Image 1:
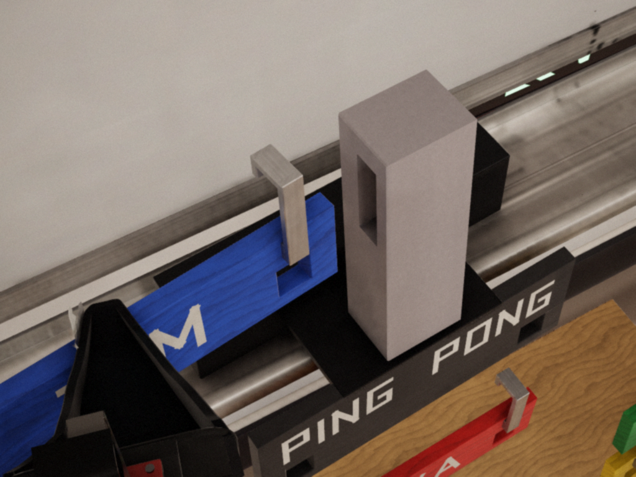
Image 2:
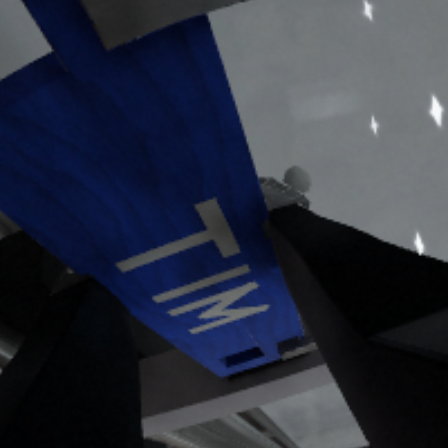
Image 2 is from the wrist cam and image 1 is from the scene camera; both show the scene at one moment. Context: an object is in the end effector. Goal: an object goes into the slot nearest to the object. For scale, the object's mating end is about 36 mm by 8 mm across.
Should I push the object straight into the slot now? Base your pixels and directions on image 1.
Not yet. Swing the object's rear end 3 degrees up in the image and 3 degrees away from the camera, pivoting on its leading end. Shift the object 3.3 mm up in the image and 5.2 mm away from the camera. Then guide it straight in.
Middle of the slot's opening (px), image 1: (367, 201)
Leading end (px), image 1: (329, 232)
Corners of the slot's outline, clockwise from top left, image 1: (356, 153), (376, 174), (377, 247), (359, 226)
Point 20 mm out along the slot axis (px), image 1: (318, 227)
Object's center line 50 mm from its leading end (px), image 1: (206, 308)
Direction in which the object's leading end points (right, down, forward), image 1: [0.80, -0.49, 0.35]
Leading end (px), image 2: (261, 354)
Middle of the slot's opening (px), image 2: (261, 357)
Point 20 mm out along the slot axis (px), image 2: (251, 342)
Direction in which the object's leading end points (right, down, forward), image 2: [0.18, 0.41, 0.90]
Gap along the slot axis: 19.3 mm
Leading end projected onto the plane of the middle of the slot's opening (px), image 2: (270, 367)
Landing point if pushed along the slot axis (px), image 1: (376, 207)
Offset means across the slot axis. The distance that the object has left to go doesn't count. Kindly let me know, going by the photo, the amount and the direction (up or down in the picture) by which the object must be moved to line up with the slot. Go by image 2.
Up, 4.9 mm
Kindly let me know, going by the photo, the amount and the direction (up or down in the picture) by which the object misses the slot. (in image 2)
Down, 4.9 mm
